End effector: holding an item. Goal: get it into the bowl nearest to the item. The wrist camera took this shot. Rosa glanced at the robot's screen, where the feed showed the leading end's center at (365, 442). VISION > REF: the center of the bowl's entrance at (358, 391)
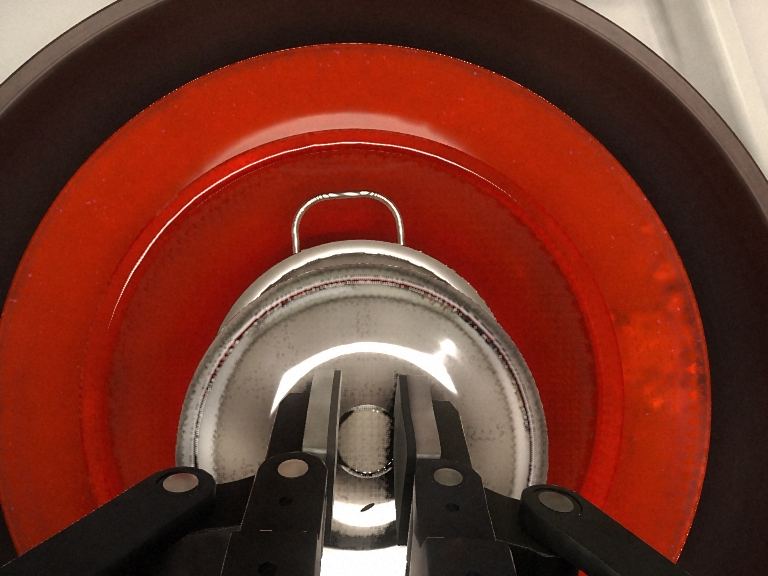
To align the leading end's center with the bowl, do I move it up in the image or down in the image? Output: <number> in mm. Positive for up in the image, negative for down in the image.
+12.4
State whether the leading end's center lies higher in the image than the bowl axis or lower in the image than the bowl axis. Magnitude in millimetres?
Lower, 12.4 mm
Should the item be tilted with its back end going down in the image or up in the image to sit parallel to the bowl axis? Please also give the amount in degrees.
Down, 7°
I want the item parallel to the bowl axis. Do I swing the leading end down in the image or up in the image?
Up
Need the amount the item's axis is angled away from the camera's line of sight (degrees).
2°
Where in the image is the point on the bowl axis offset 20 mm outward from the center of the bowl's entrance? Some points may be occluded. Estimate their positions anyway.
(359, 394)
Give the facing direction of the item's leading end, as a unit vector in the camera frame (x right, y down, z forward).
[-0.06, 0.24, 0.97]
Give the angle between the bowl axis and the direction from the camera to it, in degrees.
2°
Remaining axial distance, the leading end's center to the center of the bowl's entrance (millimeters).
Can't tell exactly when looking along the axis: roughly 19 to 40 mm. A side view would settle it.
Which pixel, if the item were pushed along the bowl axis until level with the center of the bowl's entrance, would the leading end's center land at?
(363, 434)
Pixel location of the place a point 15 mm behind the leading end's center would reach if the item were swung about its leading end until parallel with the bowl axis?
(366, 448)
